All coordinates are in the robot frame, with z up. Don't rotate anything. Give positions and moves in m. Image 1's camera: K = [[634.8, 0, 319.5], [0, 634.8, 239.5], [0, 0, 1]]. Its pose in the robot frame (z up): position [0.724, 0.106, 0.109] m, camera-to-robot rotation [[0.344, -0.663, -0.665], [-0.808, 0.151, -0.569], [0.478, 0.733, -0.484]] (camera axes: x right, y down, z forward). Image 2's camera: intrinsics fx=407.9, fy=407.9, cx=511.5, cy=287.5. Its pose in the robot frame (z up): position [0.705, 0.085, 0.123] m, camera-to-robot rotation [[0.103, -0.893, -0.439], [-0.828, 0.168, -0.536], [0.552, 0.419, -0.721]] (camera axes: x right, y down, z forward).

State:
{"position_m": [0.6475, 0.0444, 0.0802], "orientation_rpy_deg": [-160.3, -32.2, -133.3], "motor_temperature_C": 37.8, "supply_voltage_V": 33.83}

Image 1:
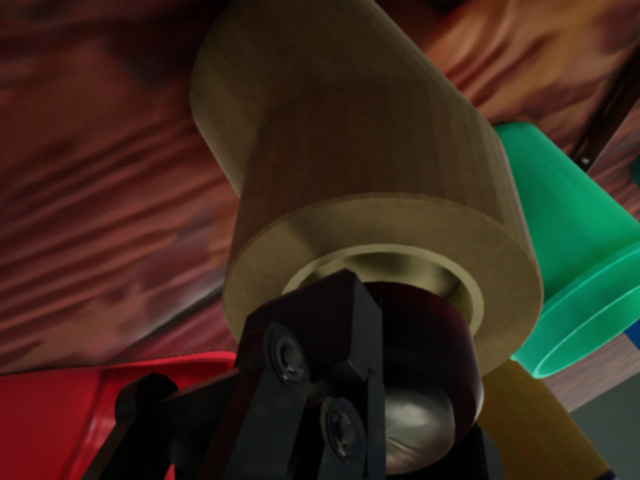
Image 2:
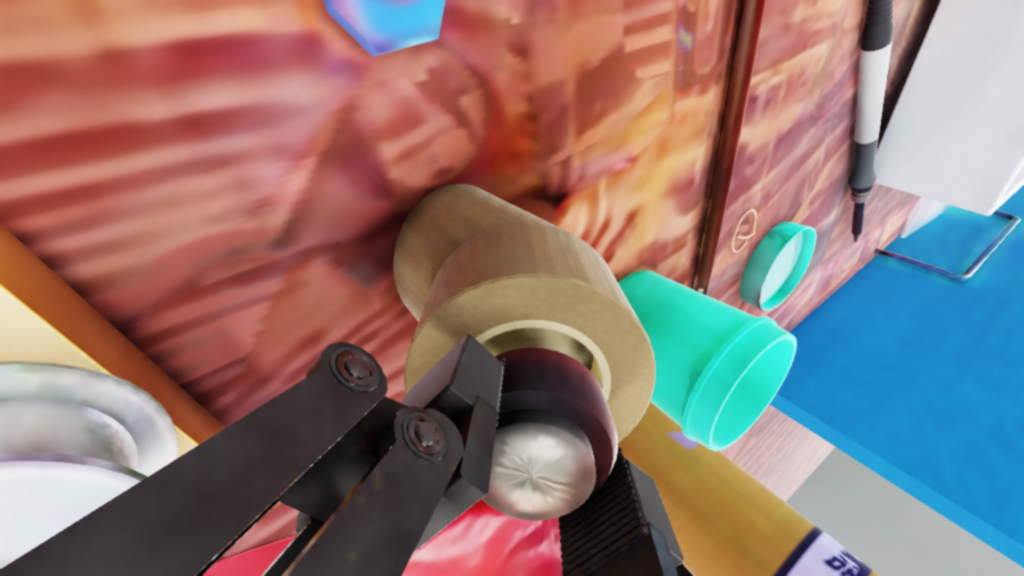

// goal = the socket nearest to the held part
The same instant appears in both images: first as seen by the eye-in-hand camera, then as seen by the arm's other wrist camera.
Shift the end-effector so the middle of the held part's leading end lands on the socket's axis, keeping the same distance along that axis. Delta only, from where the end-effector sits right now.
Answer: [0.0000, 0.0003, -0.0002]
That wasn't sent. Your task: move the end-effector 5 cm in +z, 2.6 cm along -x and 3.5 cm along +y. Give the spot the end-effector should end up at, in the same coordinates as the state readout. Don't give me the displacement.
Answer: [0.6215, 0.0794, 0.1302]
